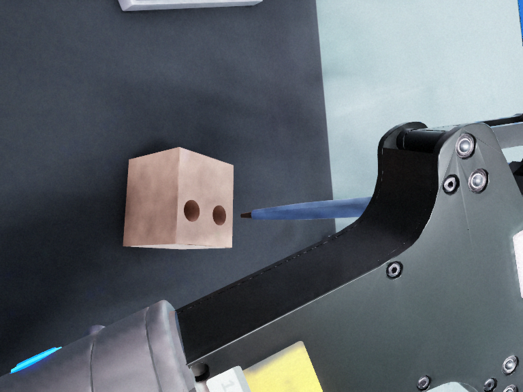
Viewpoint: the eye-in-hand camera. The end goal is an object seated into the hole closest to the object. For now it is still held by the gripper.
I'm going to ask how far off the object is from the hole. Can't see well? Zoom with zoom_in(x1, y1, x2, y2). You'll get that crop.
zoom_in(160, 160, 280, 280)
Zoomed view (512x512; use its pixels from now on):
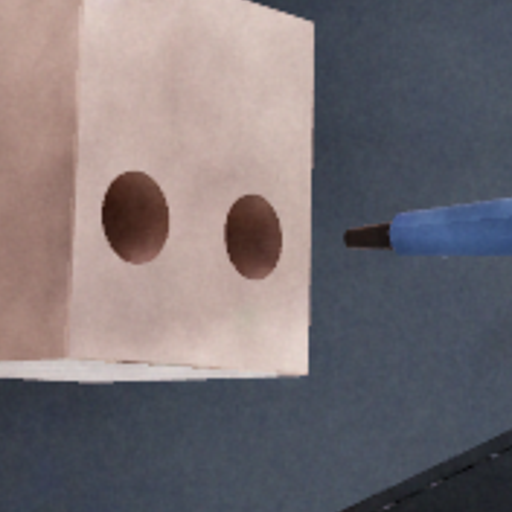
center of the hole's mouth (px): (254, 237)
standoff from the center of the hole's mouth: 19 mm
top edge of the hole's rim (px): (250, 193)

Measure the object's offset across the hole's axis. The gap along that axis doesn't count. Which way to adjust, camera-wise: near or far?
Far.

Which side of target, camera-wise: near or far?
Near.
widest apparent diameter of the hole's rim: 87 px
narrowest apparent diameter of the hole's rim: 57 px
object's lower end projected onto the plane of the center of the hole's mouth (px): (243, 248)
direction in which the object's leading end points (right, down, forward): [-0.81, 0.09, 0.58]

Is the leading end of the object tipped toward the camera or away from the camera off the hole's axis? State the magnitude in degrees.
away, 1°
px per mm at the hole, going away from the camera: 4.7

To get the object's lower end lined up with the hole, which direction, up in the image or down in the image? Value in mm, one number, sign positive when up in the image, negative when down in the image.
1

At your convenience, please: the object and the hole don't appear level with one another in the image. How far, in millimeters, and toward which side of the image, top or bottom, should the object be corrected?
Toward the top, 1 mm
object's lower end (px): (350, 238)
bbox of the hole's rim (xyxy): [224, 194, 282, 280]
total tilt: 1°
